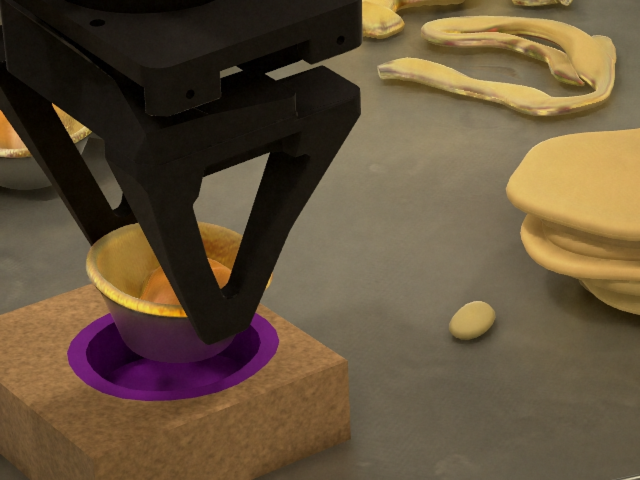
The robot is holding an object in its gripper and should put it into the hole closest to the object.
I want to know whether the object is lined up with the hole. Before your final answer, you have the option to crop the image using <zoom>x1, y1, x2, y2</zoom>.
<zoom>10, 180, 310, 480</zoom>
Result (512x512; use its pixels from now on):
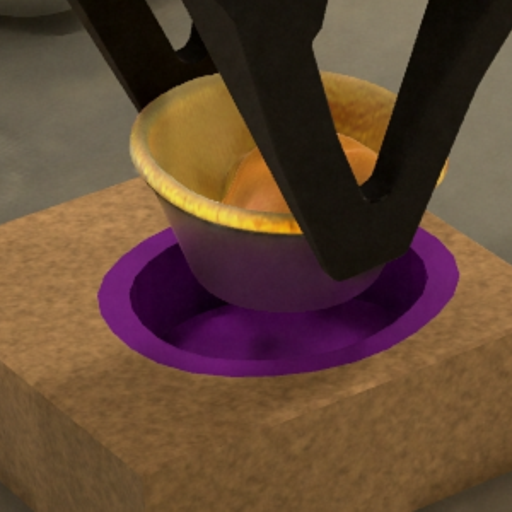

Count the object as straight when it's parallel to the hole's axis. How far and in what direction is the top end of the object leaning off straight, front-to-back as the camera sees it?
2° toward the camera

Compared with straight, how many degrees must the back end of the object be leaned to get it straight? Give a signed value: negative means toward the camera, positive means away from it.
+2°

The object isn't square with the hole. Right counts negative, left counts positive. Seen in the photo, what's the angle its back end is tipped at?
-5°

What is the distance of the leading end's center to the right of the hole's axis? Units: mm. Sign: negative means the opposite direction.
1.4

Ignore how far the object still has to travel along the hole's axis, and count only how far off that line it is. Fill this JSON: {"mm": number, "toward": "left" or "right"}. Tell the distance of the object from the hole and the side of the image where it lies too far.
{"mm": 1.4, "toward": "right"}

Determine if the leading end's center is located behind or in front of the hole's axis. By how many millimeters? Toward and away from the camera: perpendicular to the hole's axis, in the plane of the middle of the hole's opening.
0.3 mm behind

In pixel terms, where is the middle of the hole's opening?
[278, 286]

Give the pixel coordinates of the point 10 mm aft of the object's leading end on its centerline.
[287, 217]

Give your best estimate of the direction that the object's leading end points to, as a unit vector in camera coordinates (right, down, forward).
[-0.05, 0.88, 0.46]

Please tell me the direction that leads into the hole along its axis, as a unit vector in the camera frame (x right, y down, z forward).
[0.04, 0.89, 0.45]

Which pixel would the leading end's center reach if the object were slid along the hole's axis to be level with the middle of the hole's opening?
[287, 284]
